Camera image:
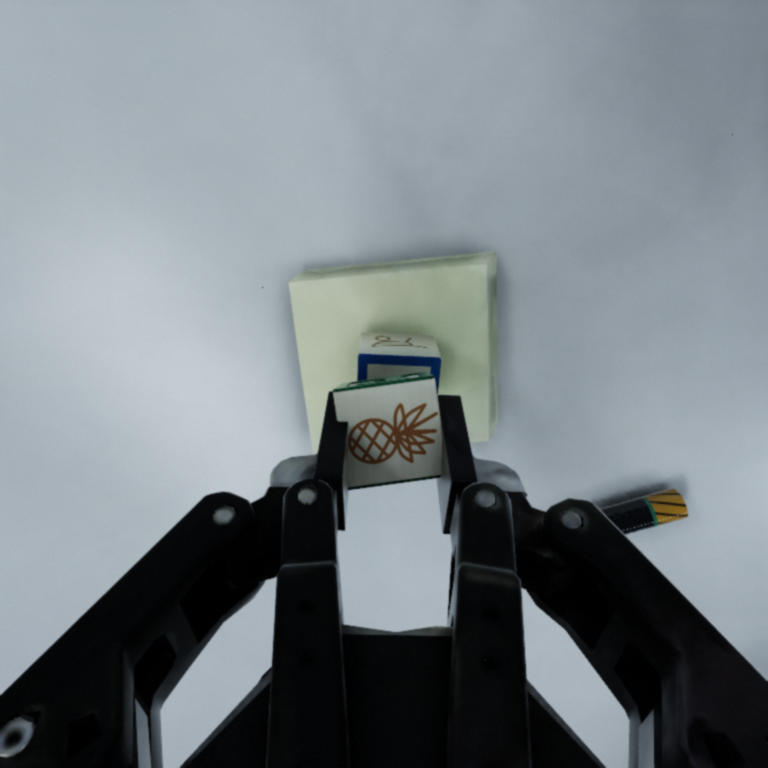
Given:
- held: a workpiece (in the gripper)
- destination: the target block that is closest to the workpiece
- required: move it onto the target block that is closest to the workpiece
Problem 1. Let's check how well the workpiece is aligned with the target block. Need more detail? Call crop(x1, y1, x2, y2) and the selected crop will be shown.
crop(280, 290, 530, 540)
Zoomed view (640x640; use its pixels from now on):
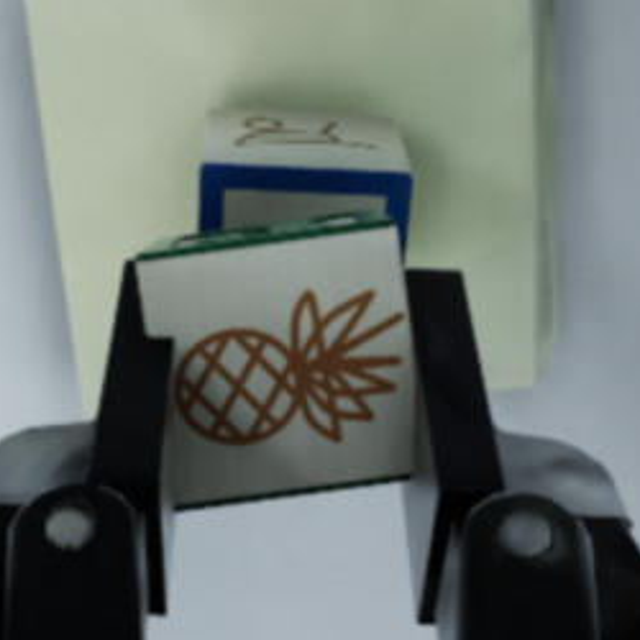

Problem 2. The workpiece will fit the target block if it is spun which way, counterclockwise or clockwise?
clockwise

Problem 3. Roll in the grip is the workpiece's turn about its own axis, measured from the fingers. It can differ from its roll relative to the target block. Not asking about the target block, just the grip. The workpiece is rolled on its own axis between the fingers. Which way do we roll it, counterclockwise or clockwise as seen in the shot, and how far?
Clockwise, 9°

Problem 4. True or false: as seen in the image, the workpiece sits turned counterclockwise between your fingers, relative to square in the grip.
True

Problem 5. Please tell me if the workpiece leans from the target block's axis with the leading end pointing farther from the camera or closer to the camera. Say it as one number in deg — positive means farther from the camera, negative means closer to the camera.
18

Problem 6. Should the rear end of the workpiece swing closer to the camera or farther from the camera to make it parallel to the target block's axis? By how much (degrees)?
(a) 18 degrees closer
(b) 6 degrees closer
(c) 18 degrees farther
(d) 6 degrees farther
c

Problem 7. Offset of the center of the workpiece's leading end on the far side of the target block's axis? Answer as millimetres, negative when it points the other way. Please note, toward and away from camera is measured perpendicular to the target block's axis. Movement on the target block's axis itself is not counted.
4.9

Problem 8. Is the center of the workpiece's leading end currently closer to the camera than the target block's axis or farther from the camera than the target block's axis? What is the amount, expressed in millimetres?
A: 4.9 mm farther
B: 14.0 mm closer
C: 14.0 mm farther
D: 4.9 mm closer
A

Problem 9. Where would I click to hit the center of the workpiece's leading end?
[281, 331]

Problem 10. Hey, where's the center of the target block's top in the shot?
[300, 267]

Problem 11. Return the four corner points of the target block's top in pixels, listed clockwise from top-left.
[199, 163], [414, 172], [396, 365], [194, 357]

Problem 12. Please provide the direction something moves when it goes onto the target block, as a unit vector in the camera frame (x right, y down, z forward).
[0.00, -0.37, 0.93]

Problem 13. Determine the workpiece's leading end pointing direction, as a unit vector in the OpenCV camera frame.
[0.00, -0.06, 1.00]

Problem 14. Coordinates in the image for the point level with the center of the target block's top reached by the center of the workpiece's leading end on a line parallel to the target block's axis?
[280, 300]

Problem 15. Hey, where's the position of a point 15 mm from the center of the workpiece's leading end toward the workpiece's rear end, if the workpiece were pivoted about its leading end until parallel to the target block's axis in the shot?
[283, 384]
